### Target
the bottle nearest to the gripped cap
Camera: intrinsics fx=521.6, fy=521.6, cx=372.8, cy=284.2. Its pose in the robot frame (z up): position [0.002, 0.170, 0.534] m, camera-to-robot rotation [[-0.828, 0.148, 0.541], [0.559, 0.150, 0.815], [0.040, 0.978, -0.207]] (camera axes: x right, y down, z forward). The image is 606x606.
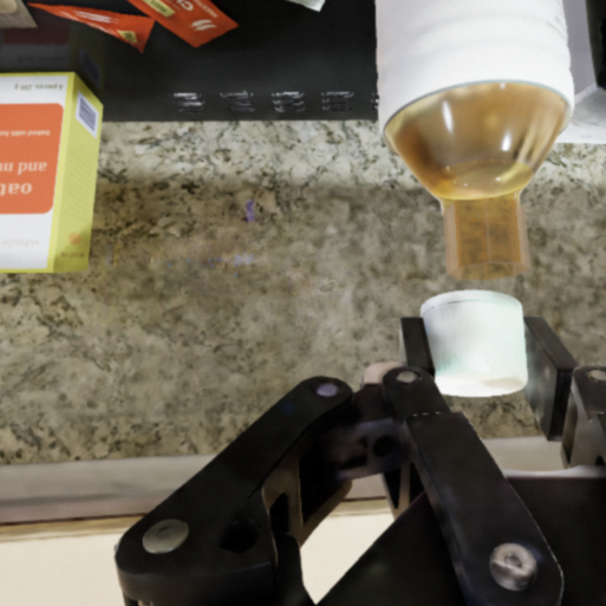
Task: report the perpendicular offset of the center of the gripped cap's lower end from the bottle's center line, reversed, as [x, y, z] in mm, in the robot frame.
[-4.7, 6.0, 0.0]

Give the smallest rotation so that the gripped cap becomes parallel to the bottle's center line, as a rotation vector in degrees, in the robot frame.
[-14, 3, 0]

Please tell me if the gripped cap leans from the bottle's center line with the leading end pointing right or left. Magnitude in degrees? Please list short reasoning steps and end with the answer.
Leading end at (470, 309)
20 mm back along its center line: (471, 370)
If it were straight, that would be at (475, 373)
The difference has a component of 2.9 px left
At about 3.32 px/mm, that's 2.9 / 3.32 = 0.9 mm
Its rear end leans asin(0.9 / 20) = 3° that way, so its leading end points right
Final answer: Right, 3°

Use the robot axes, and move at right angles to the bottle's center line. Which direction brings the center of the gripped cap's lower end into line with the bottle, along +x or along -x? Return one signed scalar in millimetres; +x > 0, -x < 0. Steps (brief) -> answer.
Move right ≈ 6.6 mm, along [-0.93, 0.37, 0.00]
Move farther from the camera ≈ 3.8 mm, along [0.37, 0.93, 0.00]
x: 6.6 × -0.93 + 3.8 × 0.37 = -4.7 mm
Final answer: -4.7

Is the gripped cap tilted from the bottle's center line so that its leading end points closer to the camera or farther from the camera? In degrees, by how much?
Farther, 14°

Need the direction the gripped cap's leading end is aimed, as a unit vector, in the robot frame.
[0.05, 0.24, -0.97]

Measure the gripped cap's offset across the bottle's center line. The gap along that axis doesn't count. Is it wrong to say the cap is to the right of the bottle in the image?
Yes

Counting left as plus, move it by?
-6.6 mm
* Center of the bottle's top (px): (488, 272)
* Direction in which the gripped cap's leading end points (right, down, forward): [0.05, -0.91, 0.42]
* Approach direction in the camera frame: [-0.04, -0.98, 0.21]
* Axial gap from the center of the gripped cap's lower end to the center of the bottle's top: 12.4 mm
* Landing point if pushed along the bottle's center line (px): (467, 271)
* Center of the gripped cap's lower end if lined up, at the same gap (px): (491, 309)
